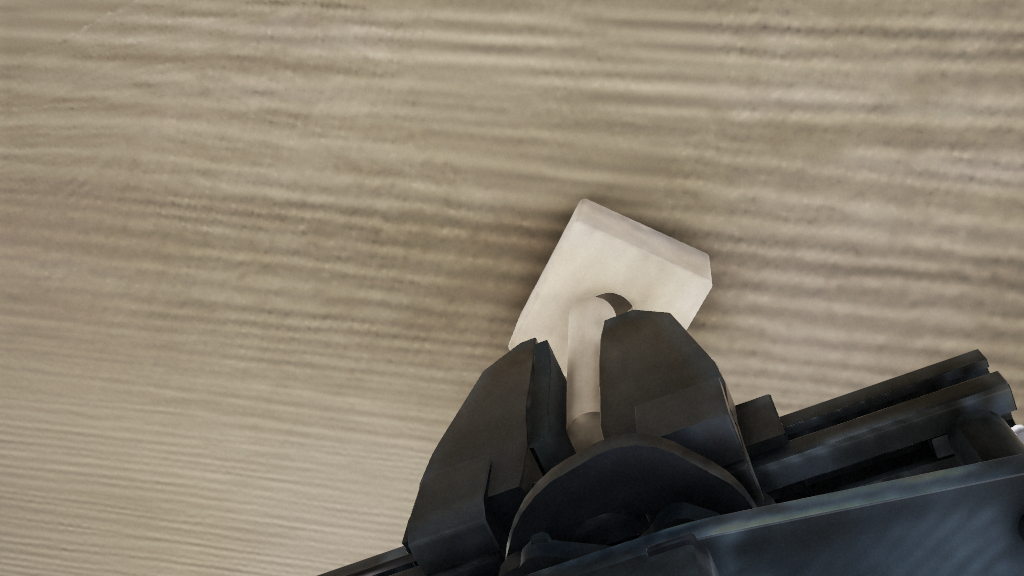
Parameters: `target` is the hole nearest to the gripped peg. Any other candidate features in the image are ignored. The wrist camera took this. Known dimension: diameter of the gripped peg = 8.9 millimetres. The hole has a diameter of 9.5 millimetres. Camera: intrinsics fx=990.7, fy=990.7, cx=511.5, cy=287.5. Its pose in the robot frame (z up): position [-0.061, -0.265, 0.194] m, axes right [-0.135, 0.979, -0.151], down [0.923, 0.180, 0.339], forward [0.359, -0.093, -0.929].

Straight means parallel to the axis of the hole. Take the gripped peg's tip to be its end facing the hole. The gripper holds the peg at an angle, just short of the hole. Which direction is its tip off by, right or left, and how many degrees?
Left, 4.9 degrees
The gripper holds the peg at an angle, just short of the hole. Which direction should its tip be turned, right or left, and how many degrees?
Right, 4.9 degrees
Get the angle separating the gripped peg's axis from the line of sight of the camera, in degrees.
22.6 degrees
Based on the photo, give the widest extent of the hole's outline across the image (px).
51 px
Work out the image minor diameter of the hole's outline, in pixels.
47 px
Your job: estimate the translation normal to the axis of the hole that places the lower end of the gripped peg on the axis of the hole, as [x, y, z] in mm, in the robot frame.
[-0.3, 3.2, 0.0]
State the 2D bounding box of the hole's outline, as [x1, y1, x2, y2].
[584, 293, 635, 341]
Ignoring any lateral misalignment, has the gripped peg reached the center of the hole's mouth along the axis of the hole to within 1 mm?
Yes
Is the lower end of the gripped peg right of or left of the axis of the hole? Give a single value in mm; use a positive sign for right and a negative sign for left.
-3
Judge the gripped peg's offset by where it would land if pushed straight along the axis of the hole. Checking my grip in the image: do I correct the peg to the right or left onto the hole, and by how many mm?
Right, 3 mm
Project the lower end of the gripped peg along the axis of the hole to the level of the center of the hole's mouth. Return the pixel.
(592, 316)
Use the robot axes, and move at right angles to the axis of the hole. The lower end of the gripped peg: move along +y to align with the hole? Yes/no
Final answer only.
Yes
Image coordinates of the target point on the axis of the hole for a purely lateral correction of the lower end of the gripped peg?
(609, 318)
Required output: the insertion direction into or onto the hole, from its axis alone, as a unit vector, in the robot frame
[0.00, 0.00, -1.00]
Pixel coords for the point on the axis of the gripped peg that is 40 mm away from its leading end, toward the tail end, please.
(594, 417)
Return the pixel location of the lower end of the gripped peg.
(592, 317)
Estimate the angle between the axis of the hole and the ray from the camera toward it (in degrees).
21.9 degrees
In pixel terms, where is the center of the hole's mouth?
(609, 318)
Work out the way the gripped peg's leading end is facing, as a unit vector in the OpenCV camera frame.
[0.07, -0.36, 0.93]
